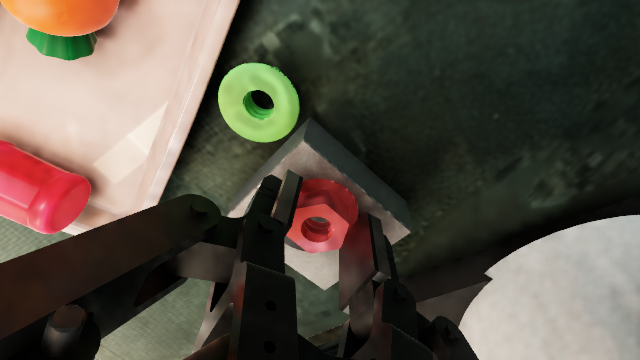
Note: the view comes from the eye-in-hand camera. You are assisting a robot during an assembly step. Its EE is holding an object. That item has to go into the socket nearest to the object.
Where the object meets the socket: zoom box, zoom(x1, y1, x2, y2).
zoom(190, 90, 410, 310)
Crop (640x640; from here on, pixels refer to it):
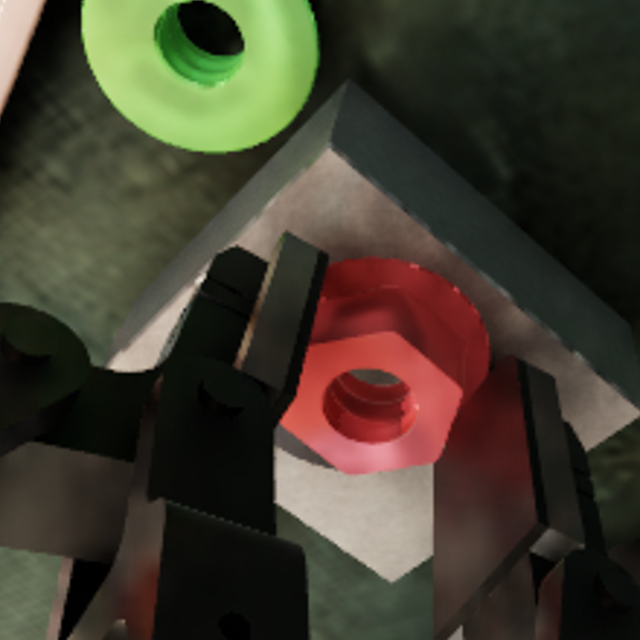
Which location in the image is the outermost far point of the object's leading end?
[363, 436]
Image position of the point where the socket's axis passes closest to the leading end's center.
[351, 382]
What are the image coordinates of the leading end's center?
[378, 351]
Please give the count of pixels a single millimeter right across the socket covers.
6.5
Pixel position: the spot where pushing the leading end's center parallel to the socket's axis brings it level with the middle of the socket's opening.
[378, 347]
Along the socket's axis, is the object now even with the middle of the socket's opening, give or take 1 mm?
yes
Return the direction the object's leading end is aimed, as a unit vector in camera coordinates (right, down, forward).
[0.09, -0.51, 0.86]
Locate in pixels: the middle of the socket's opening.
[351, 378]
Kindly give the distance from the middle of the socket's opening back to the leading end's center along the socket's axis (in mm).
1.0
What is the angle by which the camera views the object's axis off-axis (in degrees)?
35.9
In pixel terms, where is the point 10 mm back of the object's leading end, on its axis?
[371, 392]
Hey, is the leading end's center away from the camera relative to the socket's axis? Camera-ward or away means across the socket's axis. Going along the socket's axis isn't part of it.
no
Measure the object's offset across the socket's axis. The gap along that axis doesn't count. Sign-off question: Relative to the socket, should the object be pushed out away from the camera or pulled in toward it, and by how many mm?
Out away from the camera, 6.7 mm
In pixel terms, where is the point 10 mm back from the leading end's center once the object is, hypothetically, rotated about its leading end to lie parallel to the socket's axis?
[371, 394]
